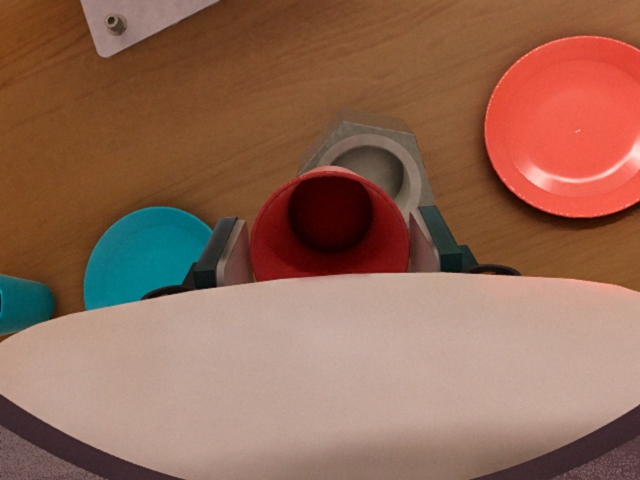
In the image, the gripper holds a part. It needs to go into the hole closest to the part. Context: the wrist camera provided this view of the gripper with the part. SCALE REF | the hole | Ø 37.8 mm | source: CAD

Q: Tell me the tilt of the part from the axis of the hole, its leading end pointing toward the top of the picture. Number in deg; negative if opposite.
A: -5
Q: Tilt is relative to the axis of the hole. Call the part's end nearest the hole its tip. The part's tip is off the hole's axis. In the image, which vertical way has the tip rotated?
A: Down
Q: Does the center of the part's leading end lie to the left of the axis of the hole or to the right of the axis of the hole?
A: left
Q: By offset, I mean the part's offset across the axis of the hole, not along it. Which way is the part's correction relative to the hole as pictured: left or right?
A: Right
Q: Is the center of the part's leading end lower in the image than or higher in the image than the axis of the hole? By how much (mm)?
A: higher, 5.7 mm
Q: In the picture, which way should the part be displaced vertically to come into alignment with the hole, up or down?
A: Down
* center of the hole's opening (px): x=366, y=188
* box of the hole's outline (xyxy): [322, 145, 410, 230]
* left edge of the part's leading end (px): x=284, y=210
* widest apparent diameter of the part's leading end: 91 px
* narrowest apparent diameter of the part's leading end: 88 px
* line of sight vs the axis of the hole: 14°
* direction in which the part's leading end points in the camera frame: [0.02, -0.24, 0.97]
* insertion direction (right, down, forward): [0.02, -0.32, 0.95]
